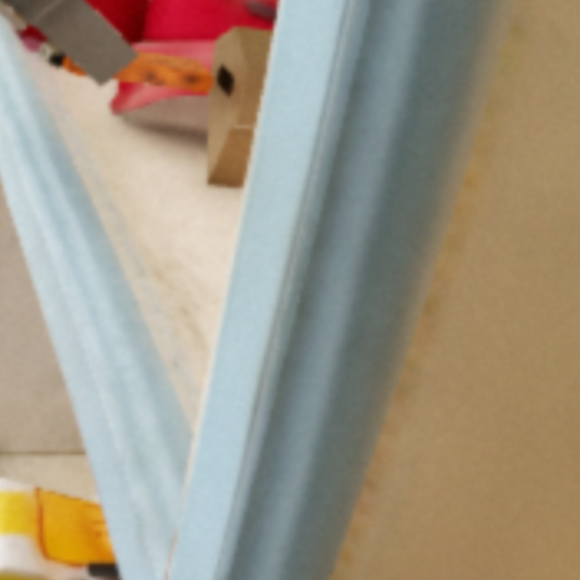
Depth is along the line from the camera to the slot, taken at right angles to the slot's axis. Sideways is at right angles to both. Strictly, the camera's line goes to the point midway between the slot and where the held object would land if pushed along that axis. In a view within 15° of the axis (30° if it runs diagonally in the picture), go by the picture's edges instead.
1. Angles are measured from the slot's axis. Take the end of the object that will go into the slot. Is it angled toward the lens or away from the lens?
Away from the lens
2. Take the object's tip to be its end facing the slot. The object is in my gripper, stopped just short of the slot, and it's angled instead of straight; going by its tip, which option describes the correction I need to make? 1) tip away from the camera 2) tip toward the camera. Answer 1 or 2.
2
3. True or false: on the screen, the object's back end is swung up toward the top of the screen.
True
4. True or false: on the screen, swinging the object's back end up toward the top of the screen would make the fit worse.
True
